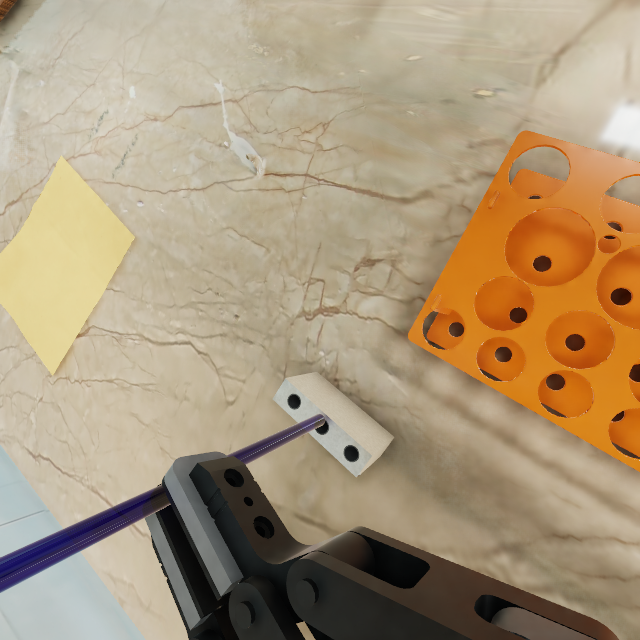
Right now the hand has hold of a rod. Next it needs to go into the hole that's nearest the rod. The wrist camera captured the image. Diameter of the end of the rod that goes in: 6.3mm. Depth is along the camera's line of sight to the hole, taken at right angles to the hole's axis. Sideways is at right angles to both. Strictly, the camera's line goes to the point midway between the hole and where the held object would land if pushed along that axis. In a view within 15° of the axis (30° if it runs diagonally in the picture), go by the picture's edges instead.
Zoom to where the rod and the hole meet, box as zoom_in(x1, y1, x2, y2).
zoom_in(250, 360, 350, 460)
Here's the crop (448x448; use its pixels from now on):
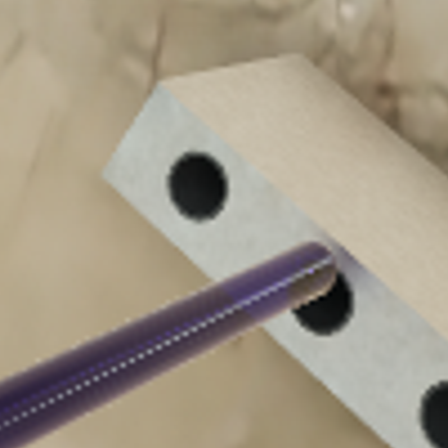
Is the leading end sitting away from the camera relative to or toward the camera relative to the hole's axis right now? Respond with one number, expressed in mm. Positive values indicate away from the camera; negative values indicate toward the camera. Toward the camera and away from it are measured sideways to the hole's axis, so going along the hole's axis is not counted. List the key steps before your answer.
Leading end at (321, 263), hole at (321, 298)
Gap along the axis ≈ 0.9 mm
Pushed straight in, it lands at (324, 262)
Its miss has a component of 17.6 px toward the camera
Scale that way ≈ 7.38 px/mm
Offset = 17.6 / 7.38 = 2.4 mm
Final answer: -2.4
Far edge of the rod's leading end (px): (302, 272)
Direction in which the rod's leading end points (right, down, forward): [0.43, 0.02, 0.90]
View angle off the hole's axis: 29°
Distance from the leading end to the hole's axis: 4.4 mm
